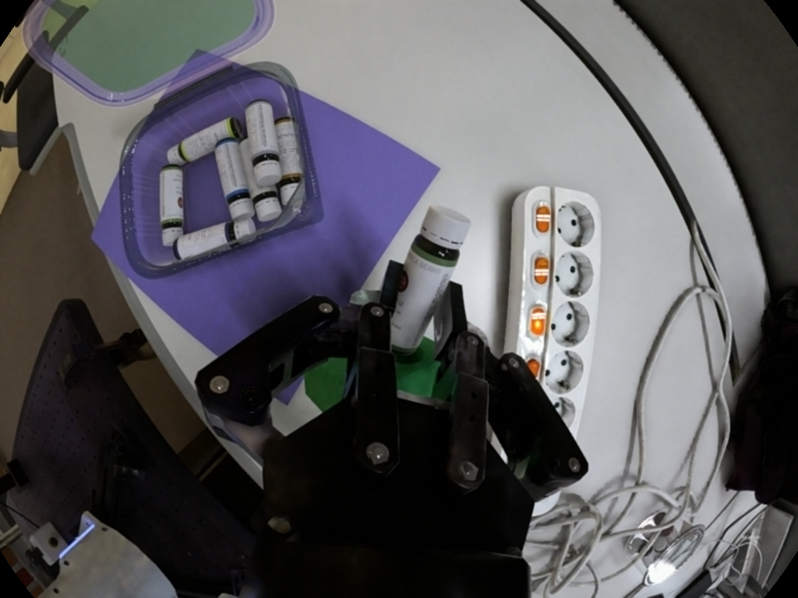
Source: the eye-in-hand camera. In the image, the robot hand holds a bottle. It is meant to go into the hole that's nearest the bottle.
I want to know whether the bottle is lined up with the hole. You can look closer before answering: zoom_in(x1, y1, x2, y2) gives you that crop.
zoom_in(200, 110, 490, 400)
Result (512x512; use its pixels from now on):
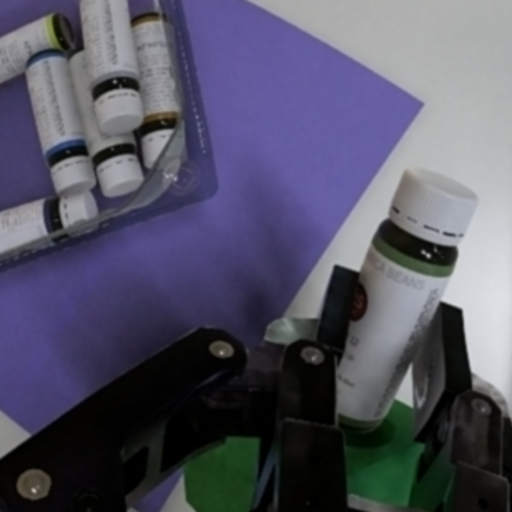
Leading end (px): [346, 411]
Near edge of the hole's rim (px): [359, 448]
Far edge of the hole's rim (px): [361, 411]
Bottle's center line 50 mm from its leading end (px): [403, 276]
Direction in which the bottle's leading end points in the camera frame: [-0.32, 0.82, 0.48]
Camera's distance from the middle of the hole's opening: 19.9 cm
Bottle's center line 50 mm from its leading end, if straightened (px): [359, 258]
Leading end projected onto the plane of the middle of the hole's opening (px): [343, 442]

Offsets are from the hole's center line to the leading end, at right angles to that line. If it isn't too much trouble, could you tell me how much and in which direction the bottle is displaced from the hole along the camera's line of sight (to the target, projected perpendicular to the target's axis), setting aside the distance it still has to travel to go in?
9.8 mm toward the camera

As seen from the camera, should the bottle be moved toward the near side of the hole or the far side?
far

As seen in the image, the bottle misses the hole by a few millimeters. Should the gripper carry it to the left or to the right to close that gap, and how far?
To the right, 5.1 mm

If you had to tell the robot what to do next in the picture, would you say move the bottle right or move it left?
I'd say move it right.

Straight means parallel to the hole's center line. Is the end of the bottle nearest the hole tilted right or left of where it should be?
left

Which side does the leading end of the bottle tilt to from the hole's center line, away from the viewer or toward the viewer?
Away

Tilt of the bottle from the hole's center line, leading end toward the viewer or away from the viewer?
Away
